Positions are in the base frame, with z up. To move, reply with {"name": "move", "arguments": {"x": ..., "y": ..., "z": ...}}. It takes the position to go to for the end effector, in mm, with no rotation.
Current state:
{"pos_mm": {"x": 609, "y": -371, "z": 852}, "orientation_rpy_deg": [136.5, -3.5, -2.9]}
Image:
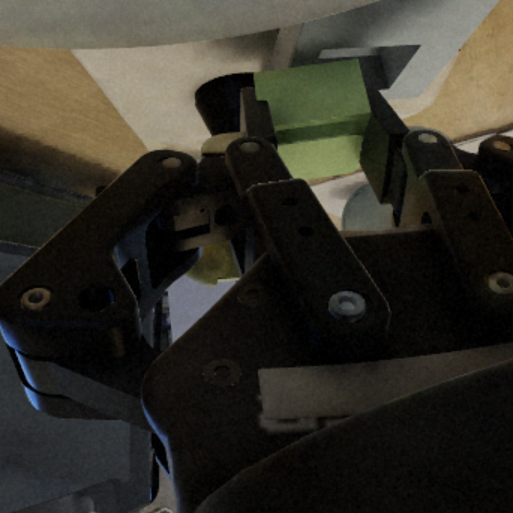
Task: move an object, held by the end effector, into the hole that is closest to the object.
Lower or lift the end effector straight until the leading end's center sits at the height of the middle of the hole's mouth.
{"name": "move", "arguments": {"x": 609, "y": -371, "z": 846}}
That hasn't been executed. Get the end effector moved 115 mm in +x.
{"name": "move", "arguments": {"x": 724, "y": -371, "z": 852}}
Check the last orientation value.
[136.5, -3.5, -2.9]
